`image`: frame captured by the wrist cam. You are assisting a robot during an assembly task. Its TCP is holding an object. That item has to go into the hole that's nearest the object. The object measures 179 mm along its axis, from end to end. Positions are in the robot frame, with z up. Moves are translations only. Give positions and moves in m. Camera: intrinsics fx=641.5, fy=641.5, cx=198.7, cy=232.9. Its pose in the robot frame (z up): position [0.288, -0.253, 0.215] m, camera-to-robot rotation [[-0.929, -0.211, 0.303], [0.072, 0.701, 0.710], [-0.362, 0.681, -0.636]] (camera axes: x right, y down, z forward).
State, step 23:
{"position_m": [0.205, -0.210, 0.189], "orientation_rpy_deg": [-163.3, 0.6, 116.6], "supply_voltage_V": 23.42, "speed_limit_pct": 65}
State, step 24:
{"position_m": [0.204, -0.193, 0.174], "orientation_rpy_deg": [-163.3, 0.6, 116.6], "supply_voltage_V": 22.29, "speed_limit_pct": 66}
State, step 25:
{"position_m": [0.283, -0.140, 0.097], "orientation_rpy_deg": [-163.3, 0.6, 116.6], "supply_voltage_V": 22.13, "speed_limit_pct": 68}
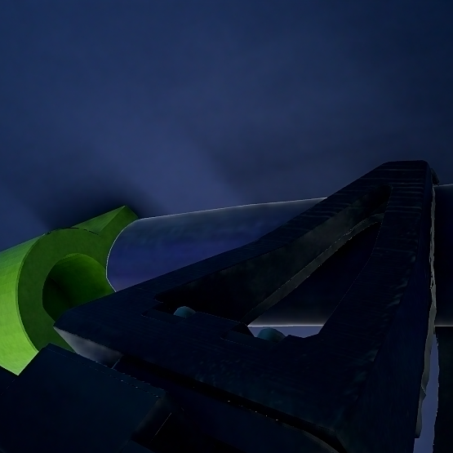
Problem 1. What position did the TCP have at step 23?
[0.205, -0.210, 0.189]
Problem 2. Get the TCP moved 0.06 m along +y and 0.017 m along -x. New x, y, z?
[0.266, -0.080, 0.097]
